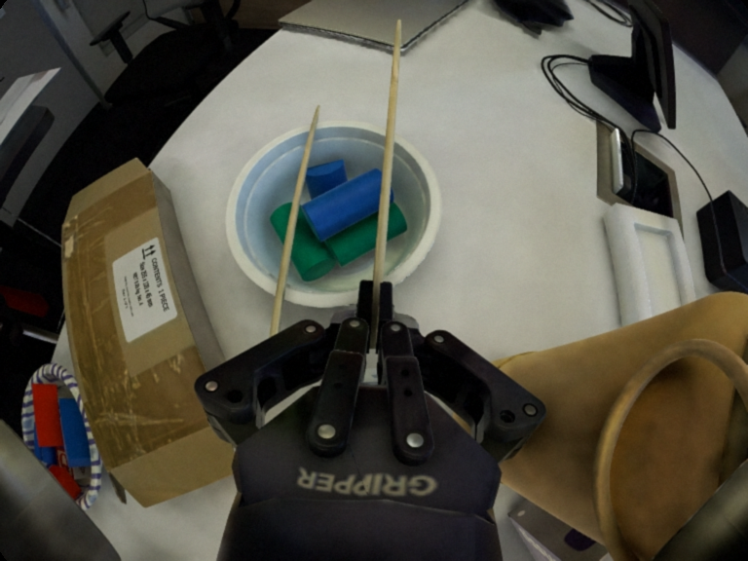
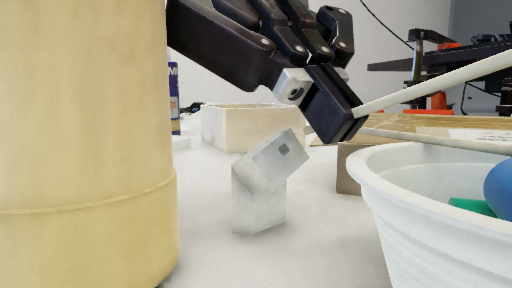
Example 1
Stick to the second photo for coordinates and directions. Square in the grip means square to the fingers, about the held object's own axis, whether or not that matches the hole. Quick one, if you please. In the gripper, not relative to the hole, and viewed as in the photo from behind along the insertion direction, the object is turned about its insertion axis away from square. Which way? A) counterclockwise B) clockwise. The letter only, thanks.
A
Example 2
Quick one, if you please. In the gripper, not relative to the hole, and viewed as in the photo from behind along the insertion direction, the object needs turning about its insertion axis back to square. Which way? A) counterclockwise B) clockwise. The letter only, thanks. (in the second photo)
B
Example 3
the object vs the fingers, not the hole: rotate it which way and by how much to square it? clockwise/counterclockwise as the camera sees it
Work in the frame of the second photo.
clockwise, 12°
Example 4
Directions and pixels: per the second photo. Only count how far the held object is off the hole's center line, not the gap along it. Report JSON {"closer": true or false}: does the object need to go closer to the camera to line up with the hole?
{"closer": true}
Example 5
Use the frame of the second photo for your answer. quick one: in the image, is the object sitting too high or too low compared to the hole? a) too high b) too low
a
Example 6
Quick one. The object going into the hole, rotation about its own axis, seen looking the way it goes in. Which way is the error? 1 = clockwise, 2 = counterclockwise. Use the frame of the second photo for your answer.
1
